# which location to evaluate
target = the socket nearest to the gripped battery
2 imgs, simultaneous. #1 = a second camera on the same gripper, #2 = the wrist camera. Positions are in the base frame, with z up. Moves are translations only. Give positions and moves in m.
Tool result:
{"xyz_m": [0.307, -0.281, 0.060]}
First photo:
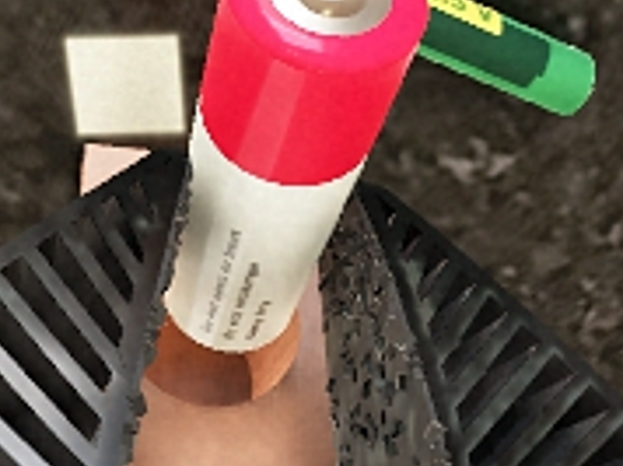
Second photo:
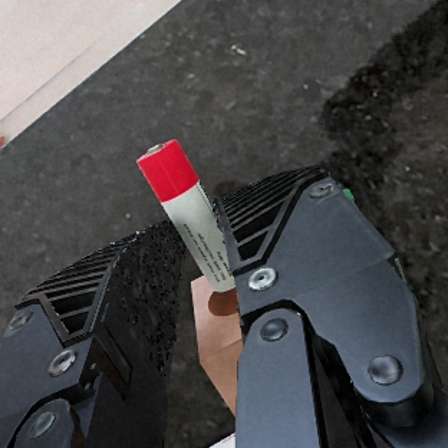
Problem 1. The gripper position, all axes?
[0.307, -0.281, 0.060]
